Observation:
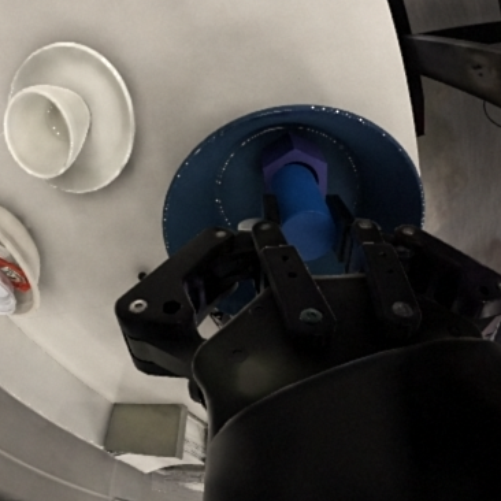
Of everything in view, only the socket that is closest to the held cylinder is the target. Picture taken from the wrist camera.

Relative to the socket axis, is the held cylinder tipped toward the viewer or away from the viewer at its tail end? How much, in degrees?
2.3° toward
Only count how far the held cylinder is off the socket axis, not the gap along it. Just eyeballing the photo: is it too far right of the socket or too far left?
It's too far left.
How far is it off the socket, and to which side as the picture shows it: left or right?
2.5 mm to the left
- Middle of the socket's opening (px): (295, 182)
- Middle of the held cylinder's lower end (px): (292, 185)
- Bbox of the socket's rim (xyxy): [272, 161, 318, 202]
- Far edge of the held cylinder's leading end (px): (297, 204)
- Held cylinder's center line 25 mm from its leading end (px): (297, 203)
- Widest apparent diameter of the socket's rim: 46 px
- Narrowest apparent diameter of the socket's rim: 41 px
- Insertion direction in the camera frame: [-0.02, -0.50, 0.86]
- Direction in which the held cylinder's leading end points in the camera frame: [-0.03, -0.47, 0.88]
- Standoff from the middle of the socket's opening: 2.4 mm
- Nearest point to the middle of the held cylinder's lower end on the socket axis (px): (296, 184)
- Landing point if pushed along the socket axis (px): (292, 183)
